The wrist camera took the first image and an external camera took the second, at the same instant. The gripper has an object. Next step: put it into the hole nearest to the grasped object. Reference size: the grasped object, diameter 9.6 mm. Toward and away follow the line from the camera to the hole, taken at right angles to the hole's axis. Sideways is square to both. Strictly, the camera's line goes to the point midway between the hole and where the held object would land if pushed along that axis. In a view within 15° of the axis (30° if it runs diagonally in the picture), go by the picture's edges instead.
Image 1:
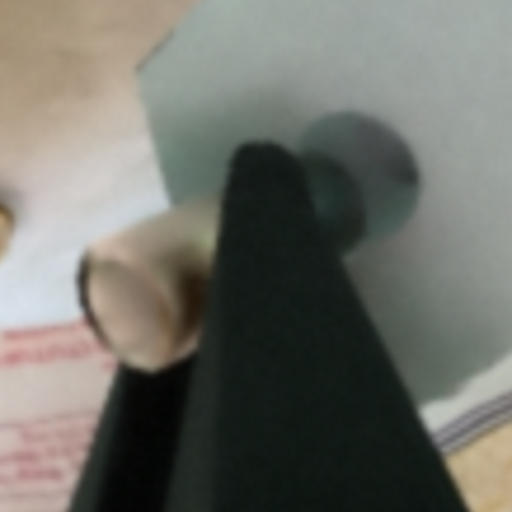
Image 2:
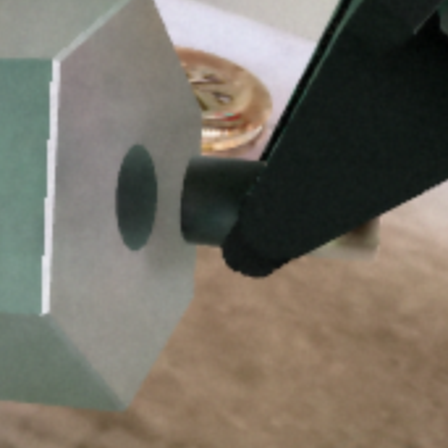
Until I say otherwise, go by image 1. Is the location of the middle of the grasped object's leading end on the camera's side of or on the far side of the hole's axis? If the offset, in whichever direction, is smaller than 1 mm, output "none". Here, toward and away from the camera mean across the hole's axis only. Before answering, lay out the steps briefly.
Image 1: leading end at (318, 205), hole at (355, 177)
Image 2: leading end at (189, 199), hole at (137, 197)
Let g be the gap along the axis, d the offset away from image 1's camera, and s the offset downward in image 1
s ≈ -0.1 mm
In image 1 it looks 3.5 mm out along the axis: 0.56 g + 0.83 d = 3.5
In image 2 it looks 5.5 mm out along the axis: 0.92 g + 0.34 d - 0.18 s = 5.5
Solving: g = 5.9 mm, d = 0.3 mm
Answer: none
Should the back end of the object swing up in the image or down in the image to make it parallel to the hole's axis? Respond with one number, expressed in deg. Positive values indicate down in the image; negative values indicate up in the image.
7
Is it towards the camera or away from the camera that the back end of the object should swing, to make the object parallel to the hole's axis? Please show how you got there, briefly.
If it were straight, the object would be seen about 37° from end-on
It's seen about 44° from end-on
Its back end leans 44 - 37 = 7° away from the camera, so its leading end points towards the camera
Answer: towards
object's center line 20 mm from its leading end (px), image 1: (128, 304)
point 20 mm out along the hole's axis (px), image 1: (221, 281)
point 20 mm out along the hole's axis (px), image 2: (317, 205)
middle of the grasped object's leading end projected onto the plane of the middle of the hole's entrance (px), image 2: (138, 197)
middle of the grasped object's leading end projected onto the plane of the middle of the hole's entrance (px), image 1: (352, 178)
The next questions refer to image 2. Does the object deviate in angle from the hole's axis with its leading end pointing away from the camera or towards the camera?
towards
